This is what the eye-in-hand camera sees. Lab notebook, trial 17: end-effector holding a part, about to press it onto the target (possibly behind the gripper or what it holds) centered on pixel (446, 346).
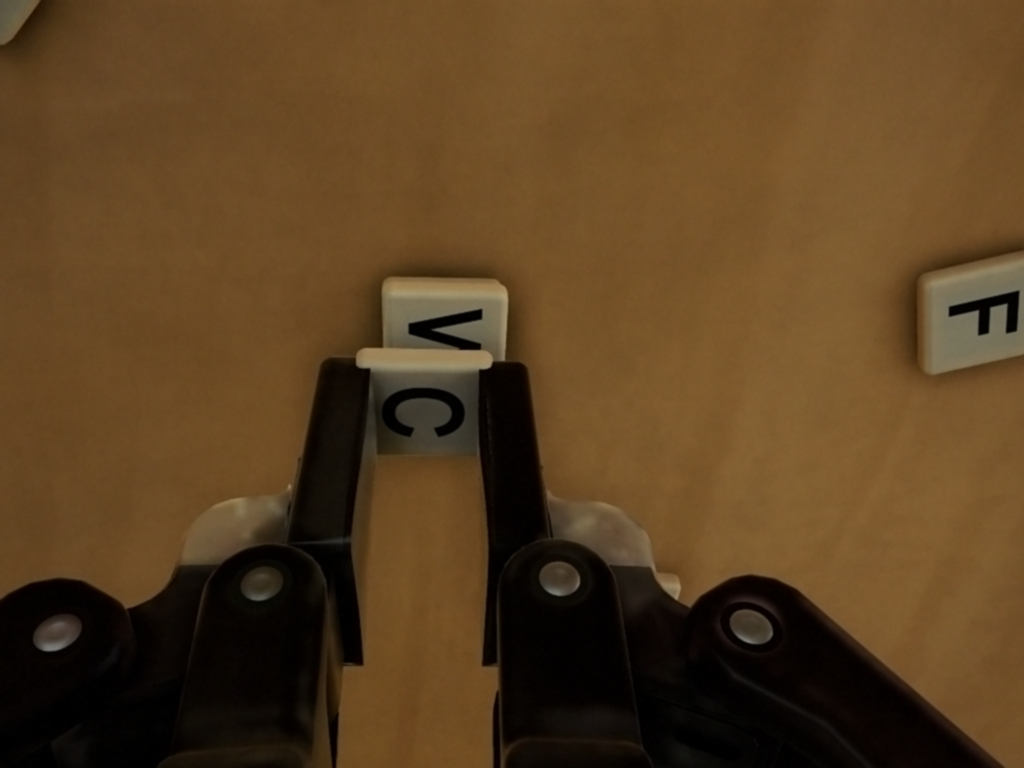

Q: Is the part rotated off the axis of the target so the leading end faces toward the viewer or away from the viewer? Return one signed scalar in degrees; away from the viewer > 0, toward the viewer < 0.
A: -11

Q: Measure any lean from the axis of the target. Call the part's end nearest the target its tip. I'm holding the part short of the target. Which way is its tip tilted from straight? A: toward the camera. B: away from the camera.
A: A

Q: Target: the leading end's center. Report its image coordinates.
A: x=424, y=394

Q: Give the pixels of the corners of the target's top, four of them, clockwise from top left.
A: x=383, y=291, x=509, y=294, x=503, y=396, x=386, y=395

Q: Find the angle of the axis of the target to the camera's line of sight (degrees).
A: 32

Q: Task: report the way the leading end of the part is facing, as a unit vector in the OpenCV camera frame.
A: [-0.05, -0.70, 0.71]

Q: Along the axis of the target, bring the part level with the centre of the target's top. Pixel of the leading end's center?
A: x=426, y=345
